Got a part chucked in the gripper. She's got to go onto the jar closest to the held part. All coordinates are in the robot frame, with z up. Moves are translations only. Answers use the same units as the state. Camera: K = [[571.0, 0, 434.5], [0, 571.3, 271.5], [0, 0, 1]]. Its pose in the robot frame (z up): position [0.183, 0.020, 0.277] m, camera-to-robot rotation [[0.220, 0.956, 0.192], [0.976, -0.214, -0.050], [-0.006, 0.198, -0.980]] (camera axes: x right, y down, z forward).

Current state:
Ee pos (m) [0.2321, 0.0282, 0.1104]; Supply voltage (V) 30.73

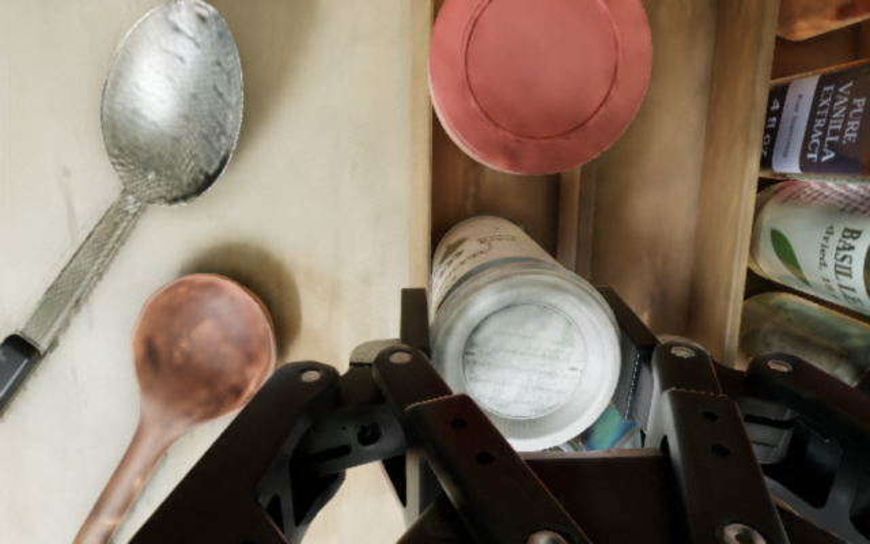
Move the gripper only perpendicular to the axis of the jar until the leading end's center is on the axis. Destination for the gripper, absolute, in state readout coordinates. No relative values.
[0.2342, 0.0286, 0.1104]
